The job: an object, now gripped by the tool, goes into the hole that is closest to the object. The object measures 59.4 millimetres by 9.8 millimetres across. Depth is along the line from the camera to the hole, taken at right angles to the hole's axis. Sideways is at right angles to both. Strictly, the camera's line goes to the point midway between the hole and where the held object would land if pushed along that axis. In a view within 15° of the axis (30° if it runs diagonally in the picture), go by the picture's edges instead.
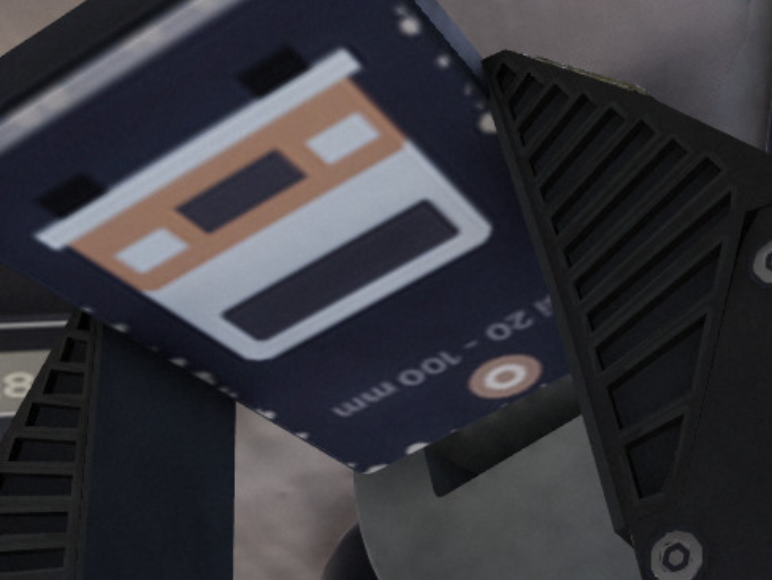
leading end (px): [508, 380]
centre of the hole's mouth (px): [563, 391]
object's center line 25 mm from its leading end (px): [431, 316]
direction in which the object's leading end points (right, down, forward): [0.46, 0.50, 0.73]
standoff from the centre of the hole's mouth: 1.62 cm
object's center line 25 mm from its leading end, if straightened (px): [418, 323]
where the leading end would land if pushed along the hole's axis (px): [558, 412]

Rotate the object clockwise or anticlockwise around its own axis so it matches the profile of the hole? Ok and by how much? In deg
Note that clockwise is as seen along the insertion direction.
anticlockwise, 1°

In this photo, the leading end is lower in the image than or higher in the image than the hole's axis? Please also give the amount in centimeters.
lower, 0.36 cm

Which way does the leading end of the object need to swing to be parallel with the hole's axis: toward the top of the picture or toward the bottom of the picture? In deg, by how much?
up, 5°

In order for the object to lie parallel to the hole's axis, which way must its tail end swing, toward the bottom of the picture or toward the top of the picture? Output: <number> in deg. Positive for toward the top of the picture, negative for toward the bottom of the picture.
-5

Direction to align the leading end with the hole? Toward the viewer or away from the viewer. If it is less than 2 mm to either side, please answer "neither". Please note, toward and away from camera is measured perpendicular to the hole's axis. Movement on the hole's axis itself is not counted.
neither

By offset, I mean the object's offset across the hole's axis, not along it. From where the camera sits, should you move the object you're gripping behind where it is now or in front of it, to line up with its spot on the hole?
Behind

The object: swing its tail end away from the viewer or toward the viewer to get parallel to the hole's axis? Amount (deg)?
away, 3°
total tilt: 6°
